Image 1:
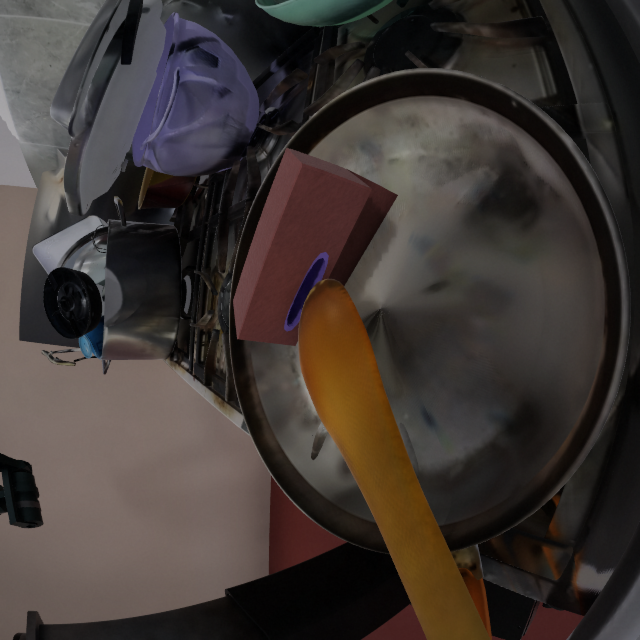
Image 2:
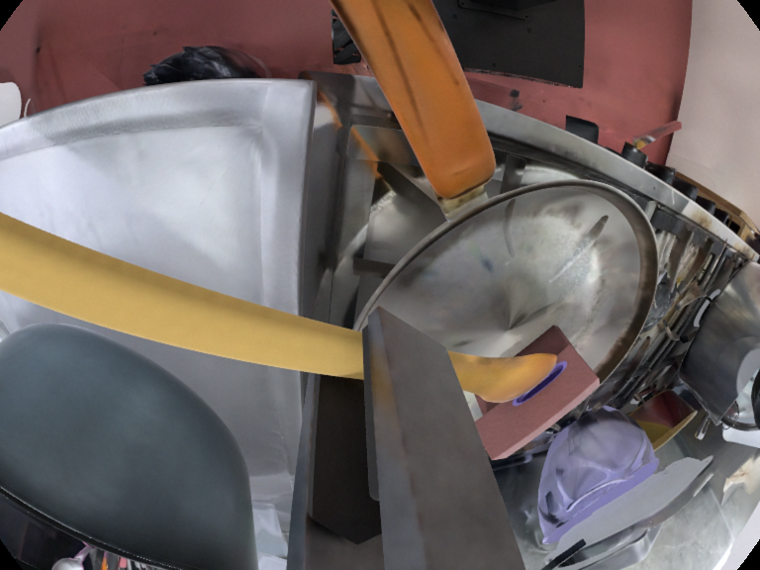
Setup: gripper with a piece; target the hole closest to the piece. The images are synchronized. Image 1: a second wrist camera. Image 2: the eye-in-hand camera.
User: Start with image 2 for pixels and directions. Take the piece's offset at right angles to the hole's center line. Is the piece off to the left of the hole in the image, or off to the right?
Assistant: It's off to the right.
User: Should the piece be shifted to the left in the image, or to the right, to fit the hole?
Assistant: It should be shifted to the left.
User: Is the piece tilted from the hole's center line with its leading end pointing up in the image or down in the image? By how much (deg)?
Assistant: 7 degrees up
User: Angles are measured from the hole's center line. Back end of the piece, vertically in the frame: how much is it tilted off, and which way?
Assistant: 7°, down
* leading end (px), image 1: (307, 301)
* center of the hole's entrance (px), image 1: (305, 294)
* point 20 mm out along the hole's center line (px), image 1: (315, 321)
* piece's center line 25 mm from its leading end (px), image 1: (320, 330)
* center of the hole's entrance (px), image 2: (539, 383)
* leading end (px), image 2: (539, 380)
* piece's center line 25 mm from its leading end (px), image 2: (529, 379)
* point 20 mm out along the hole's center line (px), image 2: (533, 379)
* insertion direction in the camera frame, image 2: [0.64, 0.41, 0.65]
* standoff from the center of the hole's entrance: 3.2 mm
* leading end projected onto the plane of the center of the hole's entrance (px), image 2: (540, 381)
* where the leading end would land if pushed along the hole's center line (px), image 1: (305, 297)
